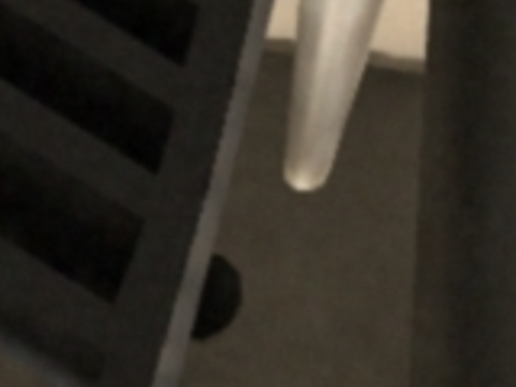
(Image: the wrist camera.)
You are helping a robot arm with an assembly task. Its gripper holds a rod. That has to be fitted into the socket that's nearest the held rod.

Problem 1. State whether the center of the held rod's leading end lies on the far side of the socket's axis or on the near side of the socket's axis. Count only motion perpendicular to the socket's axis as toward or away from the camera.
far side
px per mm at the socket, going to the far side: 9.7
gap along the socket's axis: 28.9 mm
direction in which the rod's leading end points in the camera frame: [-0.16, 0.54, 0.83]
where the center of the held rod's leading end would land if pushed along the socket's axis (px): (282, 274)

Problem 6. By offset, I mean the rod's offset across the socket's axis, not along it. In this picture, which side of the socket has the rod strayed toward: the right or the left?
It has strayed toward the right.
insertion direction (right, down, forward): [-0.16, 0.54, 0.83]

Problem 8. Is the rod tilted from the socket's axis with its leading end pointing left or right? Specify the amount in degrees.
0.2° right
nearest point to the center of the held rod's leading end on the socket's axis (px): (207, 191)
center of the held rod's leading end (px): (306, 168)
